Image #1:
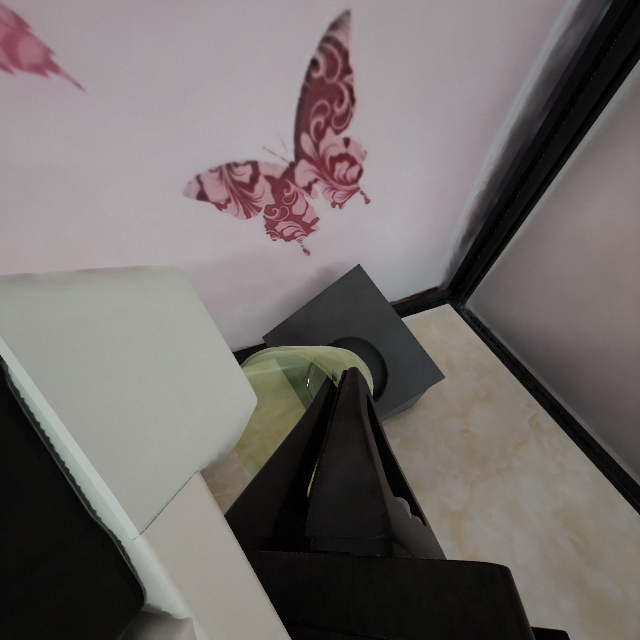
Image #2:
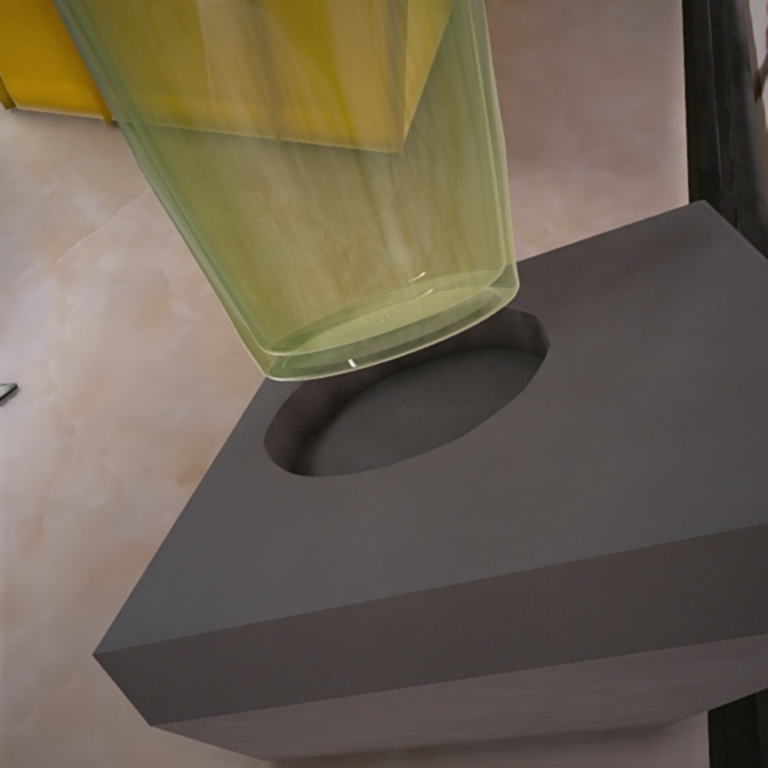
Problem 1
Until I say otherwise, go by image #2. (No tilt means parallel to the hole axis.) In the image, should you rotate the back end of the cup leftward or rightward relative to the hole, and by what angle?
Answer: Leftward, 4.9°
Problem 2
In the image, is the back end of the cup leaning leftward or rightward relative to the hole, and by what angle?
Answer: Rightward, 4.9°
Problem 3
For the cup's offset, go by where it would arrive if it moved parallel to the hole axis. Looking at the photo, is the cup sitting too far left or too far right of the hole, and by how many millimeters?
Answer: Too far right, 2 mm
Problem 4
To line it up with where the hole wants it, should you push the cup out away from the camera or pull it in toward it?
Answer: Pull in
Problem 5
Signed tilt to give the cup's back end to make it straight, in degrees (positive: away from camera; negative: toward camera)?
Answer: -8.9°
